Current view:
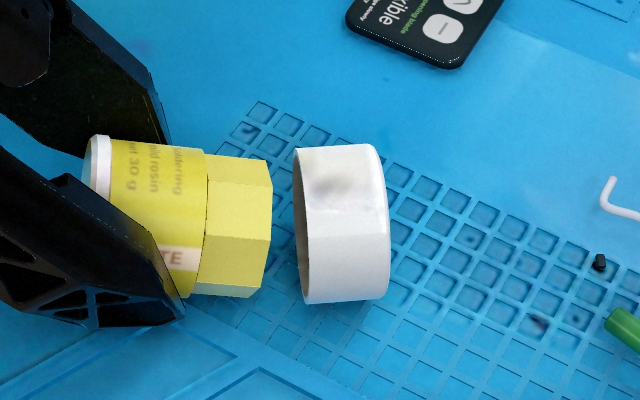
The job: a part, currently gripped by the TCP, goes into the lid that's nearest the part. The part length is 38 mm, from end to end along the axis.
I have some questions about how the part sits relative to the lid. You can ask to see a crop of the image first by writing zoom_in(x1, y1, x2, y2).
zoom_in(30, 70, 340, 380)
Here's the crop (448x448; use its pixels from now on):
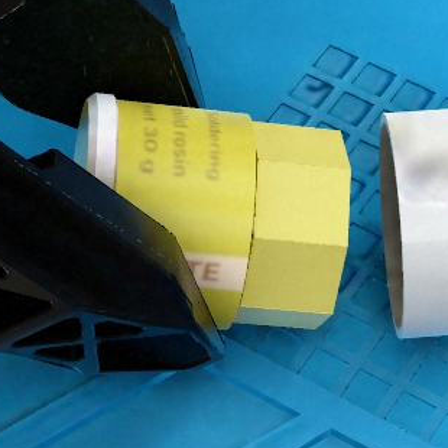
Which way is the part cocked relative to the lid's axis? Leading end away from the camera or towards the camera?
away
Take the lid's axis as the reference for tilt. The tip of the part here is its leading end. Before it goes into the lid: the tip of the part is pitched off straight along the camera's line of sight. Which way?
Away from the lens
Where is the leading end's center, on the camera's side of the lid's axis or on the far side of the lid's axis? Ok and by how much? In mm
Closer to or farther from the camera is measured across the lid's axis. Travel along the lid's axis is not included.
Hard to tell from this view: somewhere between 7.0 mm to the camera's side and 5.0 mm to the far side. A closer look or another angle would help.
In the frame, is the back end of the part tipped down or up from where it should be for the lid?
up
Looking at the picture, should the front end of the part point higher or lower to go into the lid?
higher
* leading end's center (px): (328, 230)
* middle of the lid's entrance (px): (391, 226)
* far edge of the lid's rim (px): (382, 226)
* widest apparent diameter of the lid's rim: 208 px
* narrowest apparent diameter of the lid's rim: 17 px
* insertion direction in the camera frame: [0.99, -0.07, 0.10]
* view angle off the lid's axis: 85.2°
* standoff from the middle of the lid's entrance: 9.6 mm
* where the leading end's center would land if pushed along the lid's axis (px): (391, 225)
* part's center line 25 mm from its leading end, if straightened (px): (163, 242)
